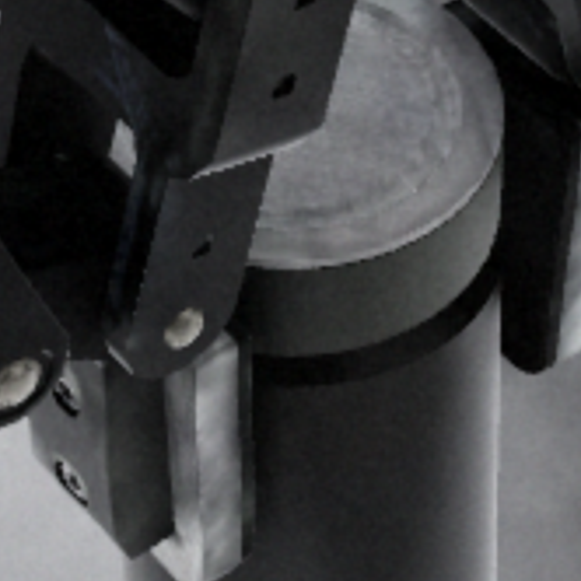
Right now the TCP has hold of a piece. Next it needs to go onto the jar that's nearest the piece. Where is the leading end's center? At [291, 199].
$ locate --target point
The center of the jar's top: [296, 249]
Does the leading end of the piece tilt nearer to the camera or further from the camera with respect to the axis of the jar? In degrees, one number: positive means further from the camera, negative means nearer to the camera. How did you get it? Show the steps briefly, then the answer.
If it were straight, the piece would be seen about 51° from end-on
It's seen about 44° from end-on
Its top leans 51 - 44 = 7° nearer to the camera, so its leading end points further from the camera
Final answer: 7

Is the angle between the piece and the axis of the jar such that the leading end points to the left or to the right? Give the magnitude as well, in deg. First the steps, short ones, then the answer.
Leading end at [291, 199]
10 mm back along its center line: [290, 125]
If it were straight, that would be at [288, 117]
The difference has a component of 2.1 px to the right
At about 10.55 px/mm, that's 2.1 / 10.55 = 0.2 mm
Its top leans asin(0.2 / 10) = 1° that way, so its leading end points to the left
Final answer: Left, 1°
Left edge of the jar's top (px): [90, 257]
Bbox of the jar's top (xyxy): [94, 127, 499, 385]
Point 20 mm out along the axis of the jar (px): [290, 86]
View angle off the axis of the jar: 50°
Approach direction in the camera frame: [0.04, 0.76, 0.65]
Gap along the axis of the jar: 6.5 mm
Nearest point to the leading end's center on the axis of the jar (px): [294, 197]
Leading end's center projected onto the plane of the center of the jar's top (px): [293, 251]
